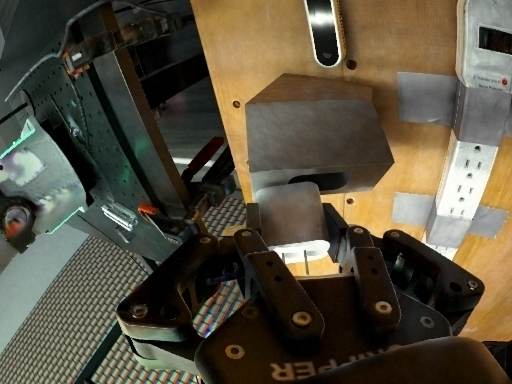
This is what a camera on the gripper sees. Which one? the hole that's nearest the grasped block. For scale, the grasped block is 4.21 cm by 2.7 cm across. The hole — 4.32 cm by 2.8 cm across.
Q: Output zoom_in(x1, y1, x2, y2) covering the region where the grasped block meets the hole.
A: zoom_in(130, 120, 360, 350)
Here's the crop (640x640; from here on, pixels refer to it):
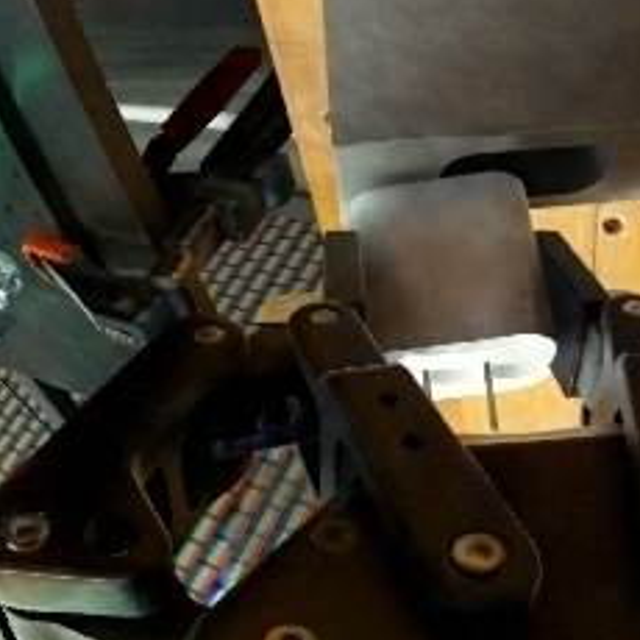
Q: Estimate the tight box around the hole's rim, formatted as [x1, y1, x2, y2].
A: [437, 145, 614, 202]
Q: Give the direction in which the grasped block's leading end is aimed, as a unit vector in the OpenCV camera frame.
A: [-0.03, -0.78, 0.62]
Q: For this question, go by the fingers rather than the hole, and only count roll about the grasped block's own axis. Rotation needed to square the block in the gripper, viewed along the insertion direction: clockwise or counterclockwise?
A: Clockwise
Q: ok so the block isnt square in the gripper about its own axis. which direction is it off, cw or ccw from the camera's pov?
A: ccw
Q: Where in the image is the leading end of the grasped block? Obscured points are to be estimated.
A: [438, 214]
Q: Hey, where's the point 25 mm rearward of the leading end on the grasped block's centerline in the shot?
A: [449, 304]
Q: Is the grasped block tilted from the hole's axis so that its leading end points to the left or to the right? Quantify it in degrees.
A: 1° left
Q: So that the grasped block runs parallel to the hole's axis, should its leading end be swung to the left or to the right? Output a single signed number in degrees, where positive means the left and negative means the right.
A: -1
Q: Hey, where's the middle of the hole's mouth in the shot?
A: [525, 175]
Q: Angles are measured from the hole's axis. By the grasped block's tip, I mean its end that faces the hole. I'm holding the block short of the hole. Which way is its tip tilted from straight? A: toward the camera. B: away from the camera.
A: B
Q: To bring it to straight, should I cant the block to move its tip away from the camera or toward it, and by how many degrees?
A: Tip toward the camera, 15°
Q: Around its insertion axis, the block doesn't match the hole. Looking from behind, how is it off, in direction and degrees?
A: Counter-clockwise by 9°
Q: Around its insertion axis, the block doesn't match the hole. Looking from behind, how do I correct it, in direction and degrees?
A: Clockwise by 9°
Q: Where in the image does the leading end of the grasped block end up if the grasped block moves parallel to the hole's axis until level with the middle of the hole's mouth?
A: [434, 187]
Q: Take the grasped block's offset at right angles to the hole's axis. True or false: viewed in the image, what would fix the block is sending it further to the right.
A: True
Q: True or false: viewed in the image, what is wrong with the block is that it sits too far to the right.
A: False
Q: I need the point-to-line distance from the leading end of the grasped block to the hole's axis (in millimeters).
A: 23
